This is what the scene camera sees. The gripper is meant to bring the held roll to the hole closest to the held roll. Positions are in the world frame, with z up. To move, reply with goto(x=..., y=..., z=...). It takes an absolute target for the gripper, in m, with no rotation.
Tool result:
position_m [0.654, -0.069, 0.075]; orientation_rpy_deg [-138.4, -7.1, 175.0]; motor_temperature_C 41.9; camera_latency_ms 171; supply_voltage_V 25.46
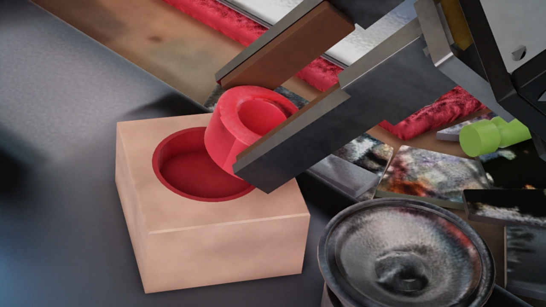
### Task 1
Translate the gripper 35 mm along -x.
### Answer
goto(x=0.619, y=-0.069, z=0.075)
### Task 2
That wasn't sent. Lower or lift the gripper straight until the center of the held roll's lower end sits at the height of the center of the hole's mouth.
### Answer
goto(x=0.654, y=-0.069, z=0.067)
